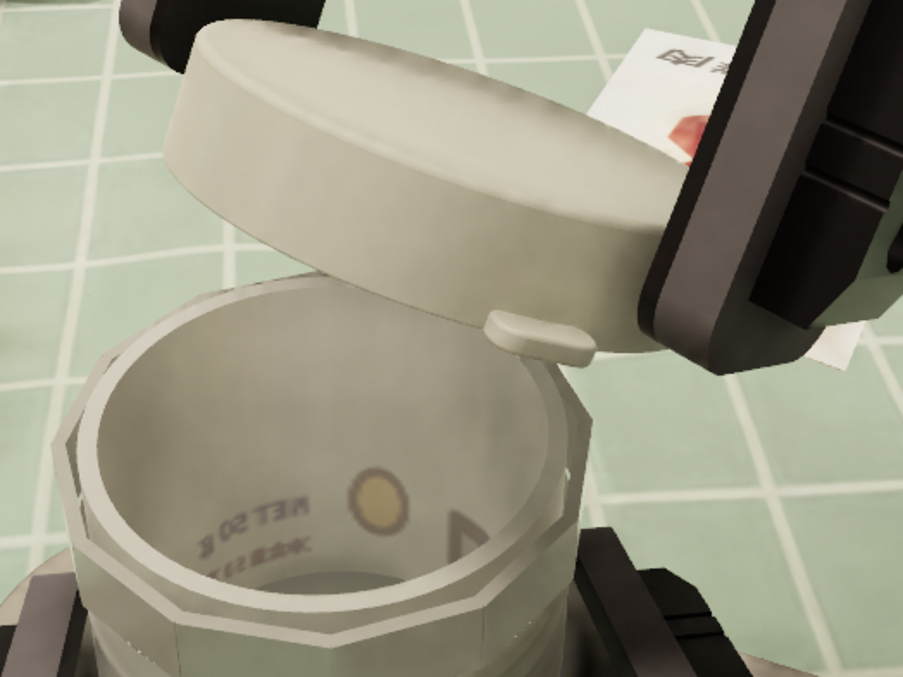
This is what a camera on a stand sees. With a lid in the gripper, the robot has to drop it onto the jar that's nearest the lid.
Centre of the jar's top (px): (324, 420)
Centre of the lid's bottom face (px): (439, 234)
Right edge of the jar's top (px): (569, 418)
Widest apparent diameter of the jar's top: 495 px
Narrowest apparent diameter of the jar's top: 337 px
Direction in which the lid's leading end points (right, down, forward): [-0.32, 0.92, 0.24]
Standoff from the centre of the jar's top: 14 mm
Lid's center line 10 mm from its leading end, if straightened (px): (440, 145)

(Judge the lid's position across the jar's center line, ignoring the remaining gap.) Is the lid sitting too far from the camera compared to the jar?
Yes

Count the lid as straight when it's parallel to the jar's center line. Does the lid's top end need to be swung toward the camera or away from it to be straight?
The top end needs to be swung toward the camera.

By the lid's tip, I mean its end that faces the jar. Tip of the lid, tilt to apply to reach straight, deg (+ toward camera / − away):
-20°

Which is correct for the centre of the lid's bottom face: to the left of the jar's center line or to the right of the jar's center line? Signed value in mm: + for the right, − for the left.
11

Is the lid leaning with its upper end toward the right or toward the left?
Its upper end is leaning toward the right.

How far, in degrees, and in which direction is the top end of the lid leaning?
18° to the right
